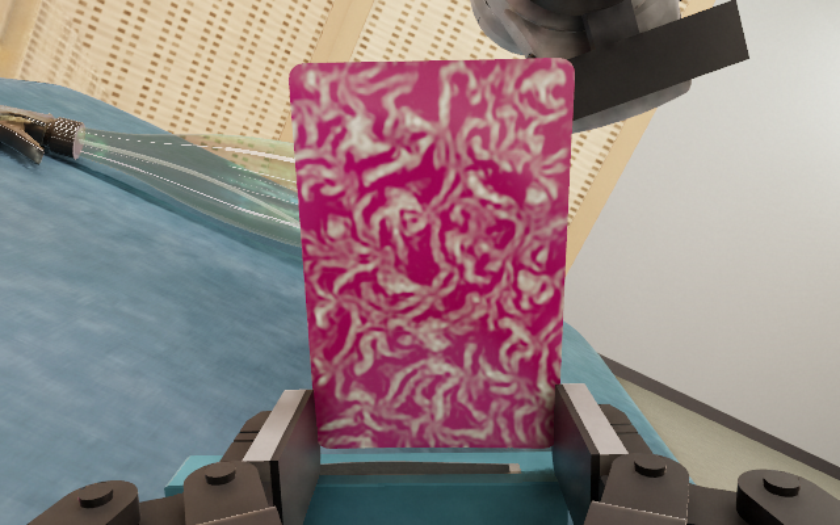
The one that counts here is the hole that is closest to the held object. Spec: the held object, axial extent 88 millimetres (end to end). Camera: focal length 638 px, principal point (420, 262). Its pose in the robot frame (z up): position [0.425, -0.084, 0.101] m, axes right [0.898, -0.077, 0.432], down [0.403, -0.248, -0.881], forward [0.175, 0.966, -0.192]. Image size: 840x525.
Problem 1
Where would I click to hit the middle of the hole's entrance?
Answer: (381, 467)

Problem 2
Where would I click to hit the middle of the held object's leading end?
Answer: (436, 447)

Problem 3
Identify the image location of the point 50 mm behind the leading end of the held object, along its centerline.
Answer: (433, 244)

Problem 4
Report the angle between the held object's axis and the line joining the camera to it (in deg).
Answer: 57°

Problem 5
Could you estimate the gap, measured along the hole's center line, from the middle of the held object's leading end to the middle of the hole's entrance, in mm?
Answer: 6.0 mm

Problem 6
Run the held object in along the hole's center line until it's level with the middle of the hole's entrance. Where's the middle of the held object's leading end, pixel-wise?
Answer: (437, 470)

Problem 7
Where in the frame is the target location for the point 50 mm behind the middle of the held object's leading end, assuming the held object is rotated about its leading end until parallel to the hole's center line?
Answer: (431, 240)

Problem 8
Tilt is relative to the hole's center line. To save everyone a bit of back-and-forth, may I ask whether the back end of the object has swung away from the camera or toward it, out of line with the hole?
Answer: Toward

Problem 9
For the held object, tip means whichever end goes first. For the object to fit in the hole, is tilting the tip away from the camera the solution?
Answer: No

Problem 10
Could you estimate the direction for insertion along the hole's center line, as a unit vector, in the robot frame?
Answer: [0.45, -0.05, -0.89]

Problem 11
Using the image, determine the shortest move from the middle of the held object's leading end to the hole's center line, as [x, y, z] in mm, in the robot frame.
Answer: [-11.7, 2.9, -6.1]

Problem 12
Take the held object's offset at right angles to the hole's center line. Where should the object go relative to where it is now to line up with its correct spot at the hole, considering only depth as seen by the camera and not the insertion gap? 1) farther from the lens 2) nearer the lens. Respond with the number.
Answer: 1

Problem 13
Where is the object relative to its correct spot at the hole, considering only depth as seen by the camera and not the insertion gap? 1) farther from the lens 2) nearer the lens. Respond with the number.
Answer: 2

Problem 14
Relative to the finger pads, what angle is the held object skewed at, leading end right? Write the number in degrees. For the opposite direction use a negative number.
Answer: -1

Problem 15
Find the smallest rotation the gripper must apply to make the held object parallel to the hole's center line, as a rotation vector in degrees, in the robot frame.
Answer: [-4, 0, -2]

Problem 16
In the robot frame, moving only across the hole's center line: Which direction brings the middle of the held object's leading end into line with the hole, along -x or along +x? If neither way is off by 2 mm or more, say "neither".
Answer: -x
